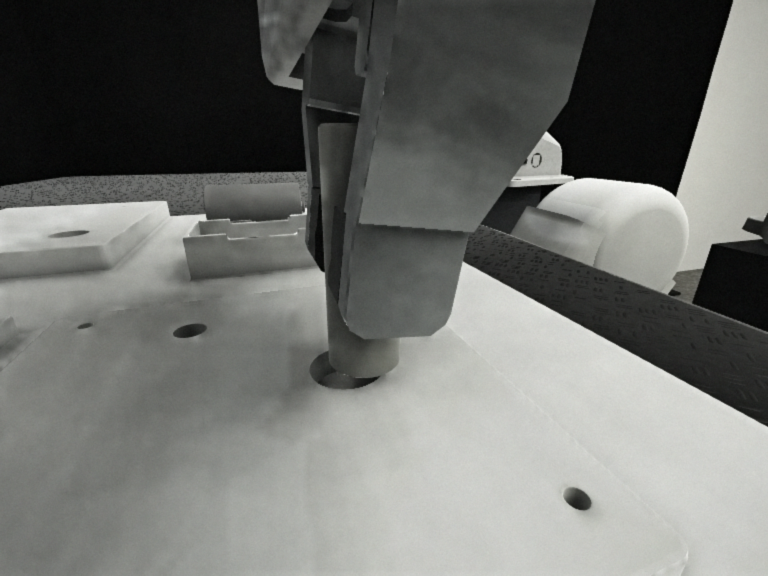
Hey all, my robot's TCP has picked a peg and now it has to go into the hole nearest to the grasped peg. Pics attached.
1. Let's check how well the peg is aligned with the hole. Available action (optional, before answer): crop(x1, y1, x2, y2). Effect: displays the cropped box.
crop(240, 280, 450, 490)
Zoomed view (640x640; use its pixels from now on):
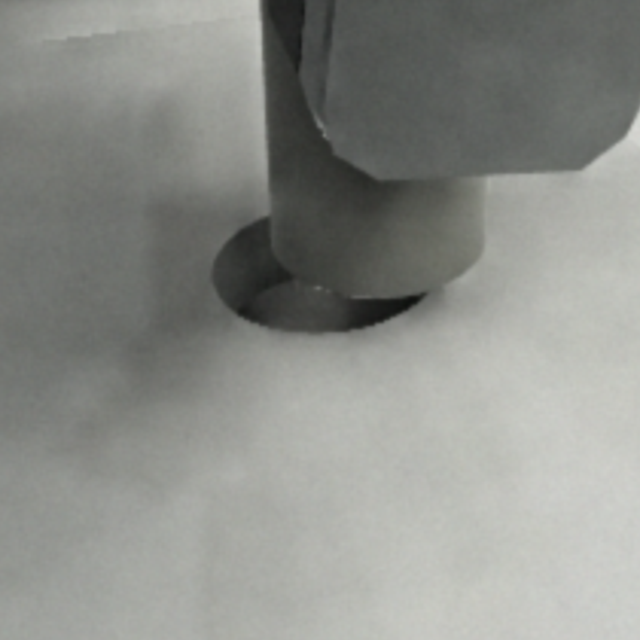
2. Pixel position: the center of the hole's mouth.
(327, 260)
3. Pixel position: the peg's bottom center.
(379, 238)
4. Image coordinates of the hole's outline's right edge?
(440, 254)
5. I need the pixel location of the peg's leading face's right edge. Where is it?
(486, 234)
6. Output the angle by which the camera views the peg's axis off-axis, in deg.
57°
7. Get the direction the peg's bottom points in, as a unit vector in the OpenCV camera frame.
[-0.02, 0.93, 0.38]
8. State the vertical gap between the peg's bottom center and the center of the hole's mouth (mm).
2.7 mm
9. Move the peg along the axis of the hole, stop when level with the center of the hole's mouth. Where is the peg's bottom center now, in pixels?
(380, 268)
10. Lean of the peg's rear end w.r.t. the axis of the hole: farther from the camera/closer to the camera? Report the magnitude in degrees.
closer, 1°
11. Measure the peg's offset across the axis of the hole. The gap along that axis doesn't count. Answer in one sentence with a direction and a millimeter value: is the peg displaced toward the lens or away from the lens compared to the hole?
It is displaced 1.4 mm toward the lens.
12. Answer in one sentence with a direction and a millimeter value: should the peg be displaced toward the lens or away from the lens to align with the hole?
It should be displaced 1.4 mm away from the lens.
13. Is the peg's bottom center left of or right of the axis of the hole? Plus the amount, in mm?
right, 4.0 mm
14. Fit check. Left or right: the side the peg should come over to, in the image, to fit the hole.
Left
